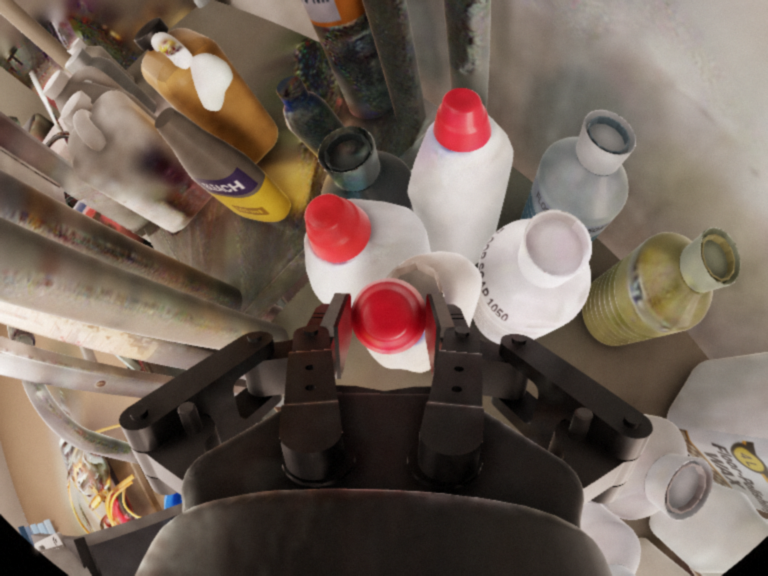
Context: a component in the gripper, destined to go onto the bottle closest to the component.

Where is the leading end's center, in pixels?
(388, 316)
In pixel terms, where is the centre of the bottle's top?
(412, 289)
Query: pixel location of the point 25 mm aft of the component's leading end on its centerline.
(386, 315)
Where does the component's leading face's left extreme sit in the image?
(350, 317)
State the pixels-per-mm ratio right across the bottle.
2.1
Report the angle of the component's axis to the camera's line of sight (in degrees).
2°
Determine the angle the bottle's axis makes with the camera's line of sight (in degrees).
15°
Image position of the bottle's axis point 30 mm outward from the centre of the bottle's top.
(404, 271)
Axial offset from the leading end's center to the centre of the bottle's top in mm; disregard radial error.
Hard to tell from nearly end-on: roughly 0 to 12 mm. A side view would settle it.
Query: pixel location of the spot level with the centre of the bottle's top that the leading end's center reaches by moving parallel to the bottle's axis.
(390, 317)
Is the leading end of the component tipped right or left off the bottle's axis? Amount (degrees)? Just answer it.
Left, 8°
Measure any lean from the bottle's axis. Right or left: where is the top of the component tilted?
right
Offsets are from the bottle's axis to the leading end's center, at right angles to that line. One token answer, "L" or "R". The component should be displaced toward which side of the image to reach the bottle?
R
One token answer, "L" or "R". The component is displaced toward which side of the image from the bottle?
L
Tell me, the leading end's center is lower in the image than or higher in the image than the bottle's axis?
Lower
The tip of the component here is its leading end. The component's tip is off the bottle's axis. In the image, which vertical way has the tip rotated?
Up
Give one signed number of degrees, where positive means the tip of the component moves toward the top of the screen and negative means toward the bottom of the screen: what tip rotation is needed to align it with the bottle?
-9
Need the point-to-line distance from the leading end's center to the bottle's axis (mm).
17.0 mm
